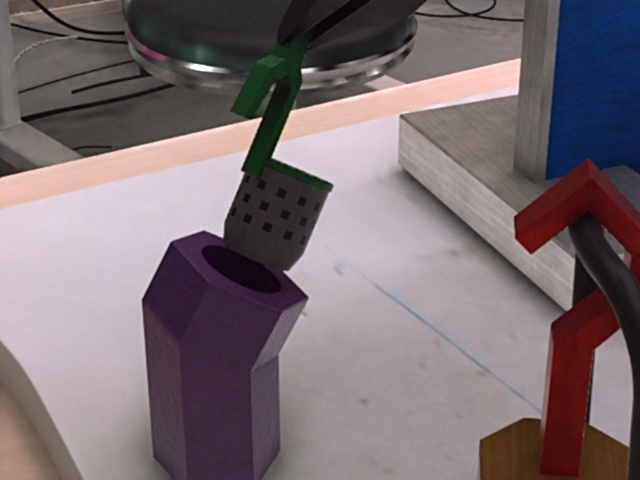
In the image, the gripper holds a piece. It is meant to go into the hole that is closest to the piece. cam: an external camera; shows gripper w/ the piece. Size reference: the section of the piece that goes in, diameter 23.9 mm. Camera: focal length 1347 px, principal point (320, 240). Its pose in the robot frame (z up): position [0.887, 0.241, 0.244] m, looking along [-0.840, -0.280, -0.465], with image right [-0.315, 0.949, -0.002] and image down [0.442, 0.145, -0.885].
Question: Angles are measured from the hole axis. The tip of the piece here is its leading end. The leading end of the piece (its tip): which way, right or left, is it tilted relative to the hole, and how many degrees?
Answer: Right, 5°
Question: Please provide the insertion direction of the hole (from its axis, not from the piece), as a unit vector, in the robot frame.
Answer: [0.27, -0.39, -0.88]
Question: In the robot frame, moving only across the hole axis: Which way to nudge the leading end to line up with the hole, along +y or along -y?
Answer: -y
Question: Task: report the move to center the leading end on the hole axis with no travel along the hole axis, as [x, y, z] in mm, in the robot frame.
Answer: [0.4, -1.8, 0.9]
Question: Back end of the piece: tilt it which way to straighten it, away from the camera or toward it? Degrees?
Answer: Toward the camera, 13°
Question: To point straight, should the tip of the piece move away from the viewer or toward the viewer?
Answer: away
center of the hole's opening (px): (241, 268)
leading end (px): (255, 257)
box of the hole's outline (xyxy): [201, 245, 281, 293]
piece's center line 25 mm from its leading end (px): (289, 175)
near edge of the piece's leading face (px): (253, 260)
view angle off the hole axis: 71°
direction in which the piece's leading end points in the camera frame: [-0.38, 0.92, 0.06]
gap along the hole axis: 4.8 mm
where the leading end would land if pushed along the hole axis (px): (248, 272)
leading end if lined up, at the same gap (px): (249, 254)
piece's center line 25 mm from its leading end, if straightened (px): (295, 181)
